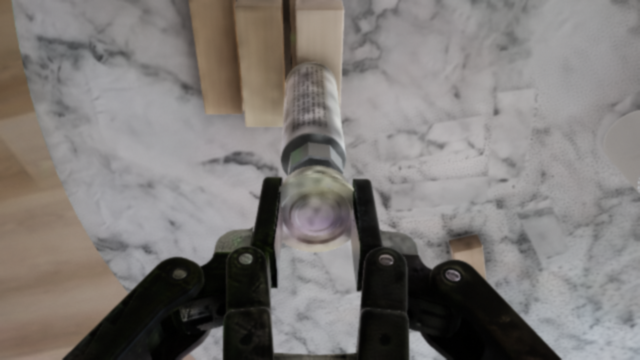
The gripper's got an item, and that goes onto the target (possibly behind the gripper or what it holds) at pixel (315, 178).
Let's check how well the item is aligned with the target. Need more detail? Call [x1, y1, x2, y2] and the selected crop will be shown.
[250, 110, 380, 240]
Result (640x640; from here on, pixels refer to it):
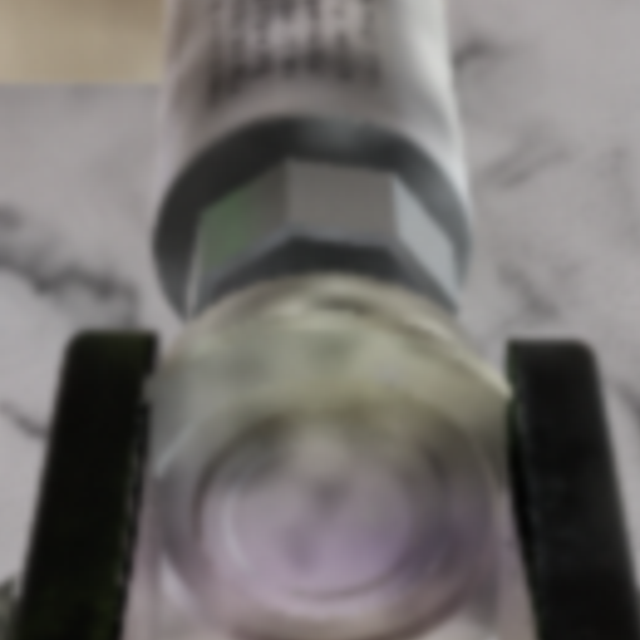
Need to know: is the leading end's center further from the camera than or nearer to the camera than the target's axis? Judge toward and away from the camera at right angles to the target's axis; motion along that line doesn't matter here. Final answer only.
nearer
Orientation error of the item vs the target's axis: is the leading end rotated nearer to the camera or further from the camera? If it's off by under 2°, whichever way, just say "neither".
further
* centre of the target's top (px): (321, 335)
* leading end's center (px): (323, 424)
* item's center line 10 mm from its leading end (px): (323, 501)
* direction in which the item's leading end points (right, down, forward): [-0.01, -0.56, 0.83]
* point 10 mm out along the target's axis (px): (324, 409)
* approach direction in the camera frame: [-0.03, -0.61, 0.79]
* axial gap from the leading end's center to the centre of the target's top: 15.1 mm
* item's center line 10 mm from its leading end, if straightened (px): (327, 508)
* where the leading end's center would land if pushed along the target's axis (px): (319, 310)
